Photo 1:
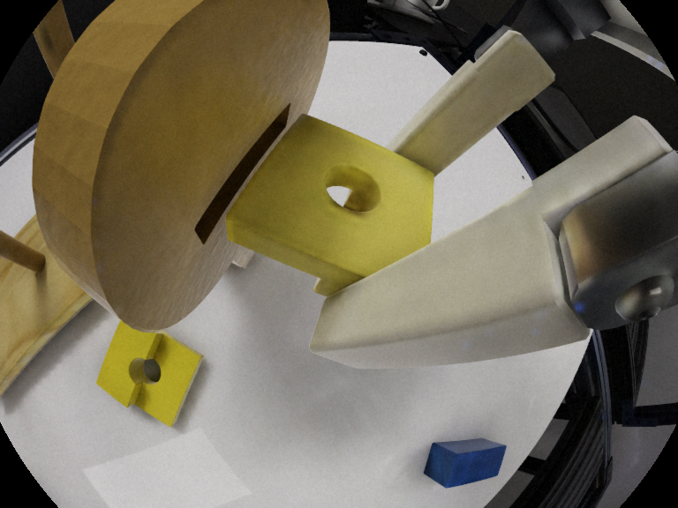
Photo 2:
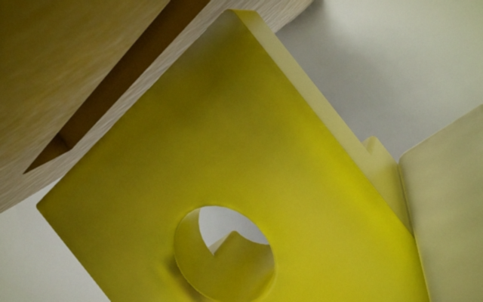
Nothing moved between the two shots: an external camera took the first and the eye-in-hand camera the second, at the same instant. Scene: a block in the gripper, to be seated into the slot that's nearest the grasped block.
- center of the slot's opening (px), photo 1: (247, 165)
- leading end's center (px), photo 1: (268, 164)
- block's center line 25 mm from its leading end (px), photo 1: (347, 197)
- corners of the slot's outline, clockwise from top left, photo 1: (290, 101), (286, 126), (203, 245), (193, 229)
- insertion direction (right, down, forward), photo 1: [-0.89, -0.44, -0.14]
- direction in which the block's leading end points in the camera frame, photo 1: [-0.92, -0.38, -0.13]
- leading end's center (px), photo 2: (132, 117)
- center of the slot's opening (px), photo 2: (110, 91)
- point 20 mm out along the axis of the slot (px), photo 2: (185, 188)
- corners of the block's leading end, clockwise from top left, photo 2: (228, 5), (254, 7), (73, 186), (32, 207)
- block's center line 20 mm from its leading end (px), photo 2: (211, 215)
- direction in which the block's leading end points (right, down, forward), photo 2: [-0.62, -0.78, 0.00]
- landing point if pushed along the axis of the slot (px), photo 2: (110, 87)
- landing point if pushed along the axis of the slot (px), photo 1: (251, 156)
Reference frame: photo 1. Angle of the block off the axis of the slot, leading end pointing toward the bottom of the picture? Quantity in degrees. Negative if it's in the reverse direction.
4
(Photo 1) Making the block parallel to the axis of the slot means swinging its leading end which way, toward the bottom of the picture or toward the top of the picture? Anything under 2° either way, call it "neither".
up
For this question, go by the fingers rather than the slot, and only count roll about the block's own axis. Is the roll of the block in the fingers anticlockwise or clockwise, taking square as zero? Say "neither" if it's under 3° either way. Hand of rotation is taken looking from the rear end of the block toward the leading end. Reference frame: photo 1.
neither
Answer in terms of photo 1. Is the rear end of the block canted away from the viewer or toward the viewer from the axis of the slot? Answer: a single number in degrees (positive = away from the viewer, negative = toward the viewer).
0
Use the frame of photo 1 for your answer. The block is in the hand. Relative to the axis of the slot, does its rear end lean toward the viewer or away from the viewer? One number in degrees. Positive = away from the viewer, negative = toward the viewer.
0
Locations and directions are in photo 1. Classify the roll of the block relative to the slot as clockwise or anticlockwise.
clockwise
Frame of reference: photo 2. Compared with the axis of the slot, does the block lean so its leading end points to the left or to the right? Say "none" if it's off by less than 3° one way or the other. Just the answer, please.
none
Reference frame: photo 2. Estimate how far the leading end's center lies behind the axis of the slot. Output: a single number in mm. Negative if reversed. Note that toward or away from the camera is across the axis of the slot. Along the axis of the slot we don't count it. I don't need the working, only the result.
-3
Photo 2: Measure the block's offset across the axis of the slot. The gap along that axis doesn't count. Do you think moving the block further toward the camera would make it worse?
Yes
